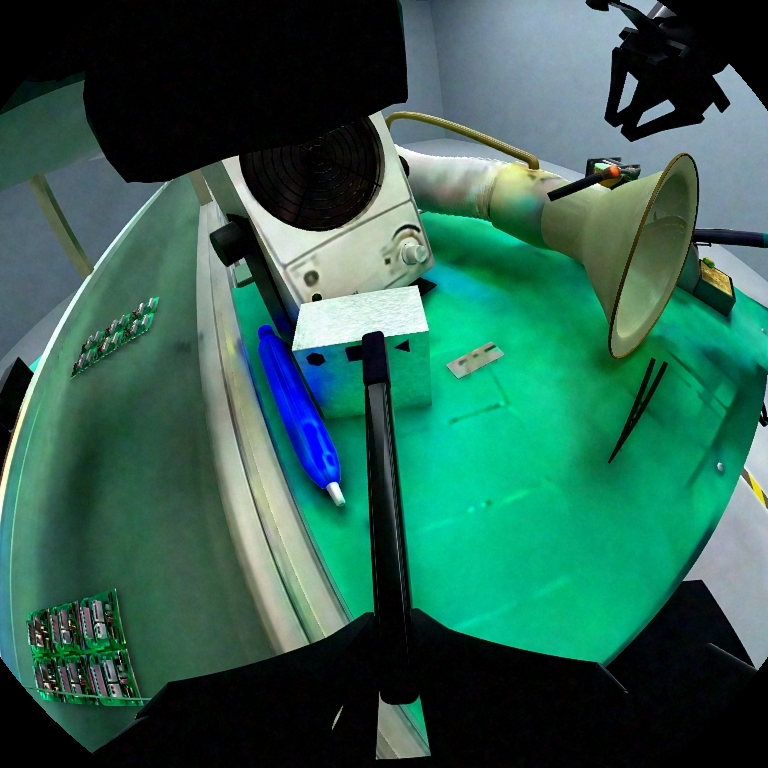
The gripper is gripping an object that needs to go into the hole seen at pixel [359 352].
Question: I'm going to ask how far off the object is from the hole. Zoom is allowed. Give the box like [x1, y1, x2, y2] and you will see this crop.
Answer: [280, 240, 430, 390]
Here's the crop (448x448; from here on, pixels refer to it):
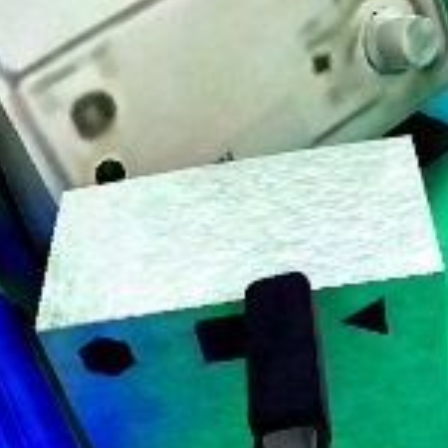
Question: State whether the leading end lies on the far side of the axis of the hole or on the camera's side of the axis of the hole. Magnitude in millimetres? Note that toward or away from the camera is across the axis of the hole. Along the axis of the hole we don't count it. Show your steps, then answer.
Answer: Leading end at (280, 291), hole at (236, 337)
Gap along the axis ≈ 2.4 mm
Pushed straight in, it lands at (280, 282)
Its miss has a component of 53.0 px towards the camera
Scale that way ≈ 3.69 px/mm
Offset = 53.0 / 3.69 = 14.4 mm
Final answer: camera's side, 14.4 mm
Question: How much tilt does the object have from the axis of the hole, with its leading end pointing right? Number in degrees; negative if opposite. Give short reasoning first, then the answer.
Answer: Leading end at (280, 291)
30 mm back along its center line: (287, 404)
If it were straight, that would be at (287, 411)
The difference has a component of 0.1 px right
At about 5.95 px/mm, that's 0.1 / 5.95 = 0.0 mm
Its rear end leans asin(0.0 / 30) = 0° that way
Final answer: 0
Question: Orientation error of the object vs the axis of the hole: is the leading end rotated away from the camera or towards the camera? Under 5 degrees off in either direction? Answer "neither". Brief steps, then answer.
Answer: If it were straight, the object would be seen about 42° from end-on
It's seen about 39° from end-on
Its rear end leans 42 - 39 = 3° towards the camera, so its leading end points away from the camera
Final answer: neither
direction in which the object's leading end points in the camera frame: [-0.06, -0.73, 0.68]
